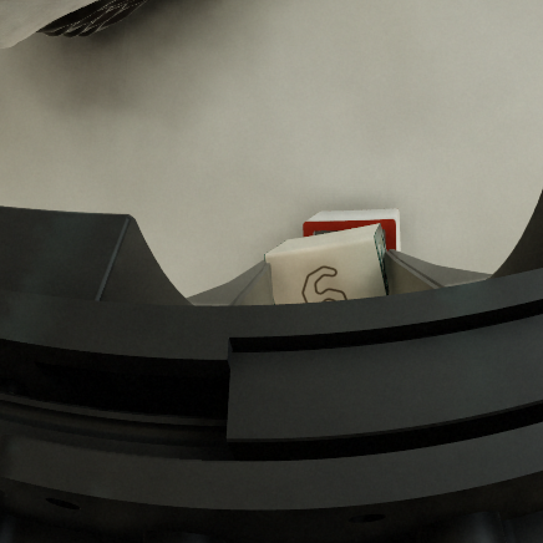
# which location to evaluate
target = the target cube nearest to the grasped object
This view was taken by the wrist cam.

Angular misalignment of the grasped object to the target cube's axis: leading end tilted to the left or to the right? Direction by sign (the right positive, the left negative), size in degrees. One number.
-1
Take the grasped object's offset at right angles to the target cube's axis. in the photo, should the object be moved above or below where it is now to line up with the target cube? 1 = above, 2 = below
1
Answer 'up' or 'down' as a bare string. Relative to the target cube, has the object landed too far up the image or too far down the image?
down
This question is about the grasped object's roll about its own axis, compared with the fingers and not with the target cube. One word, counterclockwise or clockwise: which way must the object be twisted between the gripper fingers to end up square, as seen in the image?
clockwise
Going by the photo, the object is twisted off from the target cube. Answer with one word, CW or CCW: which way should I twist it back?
CW
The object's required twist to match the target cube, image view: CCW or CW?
CW
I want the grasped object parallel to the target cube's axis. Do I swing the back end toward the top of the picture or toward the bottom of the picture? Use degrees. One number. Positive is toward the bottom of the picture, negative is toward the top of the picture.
0
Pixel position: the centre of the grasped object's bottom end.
[342, 275]
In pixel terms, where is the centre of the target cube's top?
[349, 264]
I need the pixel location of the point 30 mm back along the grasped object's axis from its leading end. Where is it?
[329, 297]
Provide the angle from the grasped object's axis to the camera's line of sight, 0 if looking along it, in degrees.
14 deg
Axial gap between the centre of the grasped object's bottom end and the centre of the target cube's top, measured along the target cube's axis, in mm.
Unclear from nearly end-on: probably 0 to 17 mm. A look from the side would help.
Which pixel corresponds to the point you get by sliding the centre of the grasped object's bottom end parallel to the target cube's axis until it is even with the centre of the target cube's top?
[343, 274]
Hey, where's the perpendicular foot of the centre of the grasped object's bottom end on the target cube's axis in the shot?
[349, 265]
